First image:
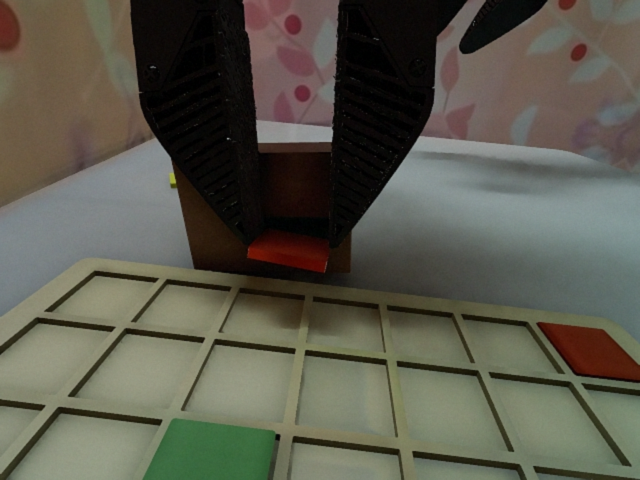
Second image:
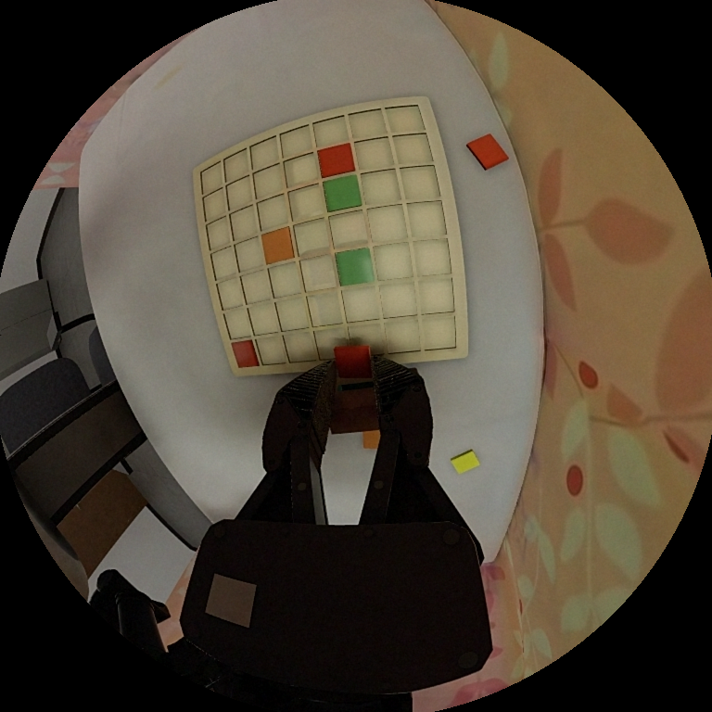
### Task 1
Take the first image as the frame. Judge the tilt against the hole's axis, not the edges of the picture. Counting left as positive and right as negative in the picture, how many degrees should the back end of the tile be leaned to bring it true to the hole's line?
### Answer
-4°

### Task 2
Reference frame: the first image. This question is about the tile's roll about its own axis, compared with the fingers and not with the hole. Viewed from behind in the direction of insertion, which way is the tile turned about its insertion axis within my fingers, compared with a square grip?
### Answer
Clockwise

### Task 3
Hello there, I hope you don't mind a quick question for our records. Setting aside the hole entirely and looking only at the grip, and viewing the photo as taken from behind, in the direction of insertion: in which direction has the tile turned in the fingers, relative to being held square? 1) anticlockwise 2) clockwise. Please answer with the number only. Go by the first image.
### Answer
2

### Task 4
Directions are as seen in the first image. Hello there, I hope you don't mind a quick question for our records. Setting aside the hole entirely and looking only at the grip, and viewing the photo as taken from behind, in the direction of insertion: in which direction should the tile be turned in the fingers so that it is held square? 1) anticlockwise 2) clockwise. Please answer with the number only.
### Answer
1

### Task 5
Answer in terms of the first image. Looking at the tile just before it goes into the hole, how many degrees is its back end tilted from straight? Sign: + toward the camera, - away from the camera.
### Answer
+9°

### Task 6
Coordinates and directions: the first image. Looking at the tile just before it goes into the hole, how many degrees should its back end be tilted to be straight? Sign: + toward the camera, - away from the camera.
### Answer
-9°

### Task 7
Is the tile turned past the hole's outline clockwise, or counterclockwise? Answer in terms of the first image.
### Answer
clockwise

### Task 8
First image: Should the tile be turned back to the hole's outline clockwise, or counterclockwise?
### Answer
counterclockwise

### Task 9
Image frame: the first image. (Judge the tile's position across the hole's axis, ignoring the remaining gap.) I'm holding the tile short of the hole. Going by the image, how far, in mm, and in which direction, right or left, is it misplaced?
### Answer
2.6 mm, right

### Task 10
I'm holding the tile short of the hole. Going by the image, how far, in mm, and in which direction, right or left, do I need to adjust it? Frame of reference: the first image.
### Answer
2.6 mm, left
